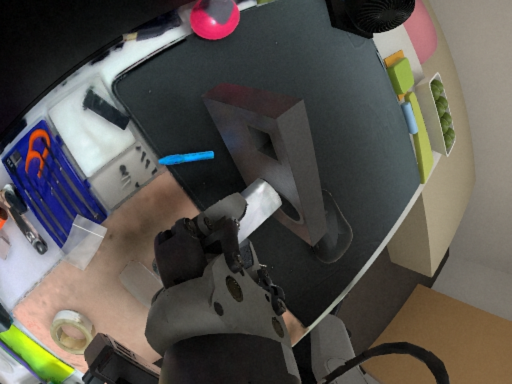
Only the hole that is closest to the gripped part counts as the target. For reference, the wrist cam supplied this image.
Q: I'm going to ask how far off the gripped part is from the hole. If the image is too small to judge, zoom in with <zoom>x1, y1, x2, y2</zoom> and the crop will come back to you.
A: <zoom>210, 130, 330, 250</zoom>
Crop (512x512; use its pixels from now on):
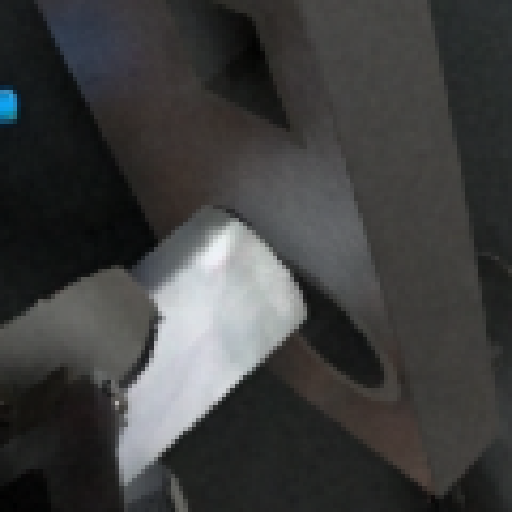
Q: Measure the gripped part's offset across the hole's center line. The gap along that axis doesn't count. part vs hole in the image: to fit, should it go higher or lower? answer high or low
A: low
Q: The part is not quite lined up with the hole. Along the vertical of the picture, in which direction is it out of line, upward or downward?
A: Upward
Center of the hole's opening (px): [326, 330]
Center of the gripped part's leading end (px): [259, 256]
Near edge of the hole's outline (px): [348, 315]
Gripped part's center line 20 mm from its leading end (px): [186, 321]
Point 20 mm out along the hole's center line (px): [256, 397]
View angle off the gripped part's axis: 72°
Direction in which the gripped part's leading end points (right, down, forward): [0.73, -0.64, 0.26]
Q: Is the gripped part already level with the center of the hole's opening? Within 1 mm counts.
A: Yes
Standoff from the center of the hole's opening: 0 mm
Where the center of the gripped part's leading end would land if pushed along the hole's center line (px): [260, 255]
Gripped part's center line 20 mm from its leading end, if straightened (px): [187, 321]
